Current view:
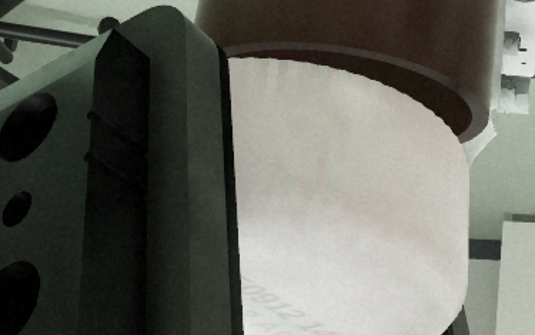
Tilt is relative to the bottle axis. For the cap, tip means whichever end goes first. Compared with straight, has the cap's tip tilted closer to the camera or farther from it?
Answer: Farther from the camera.
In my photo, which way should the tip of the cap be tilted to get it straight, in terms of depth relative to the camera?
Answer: Toward the camera
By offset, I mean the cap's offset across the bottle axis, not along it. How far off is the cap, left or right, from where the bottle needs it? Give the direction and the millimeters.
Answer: 5.1 mm left
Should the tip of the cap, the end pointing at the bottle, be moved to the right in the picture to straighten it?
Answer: Yes
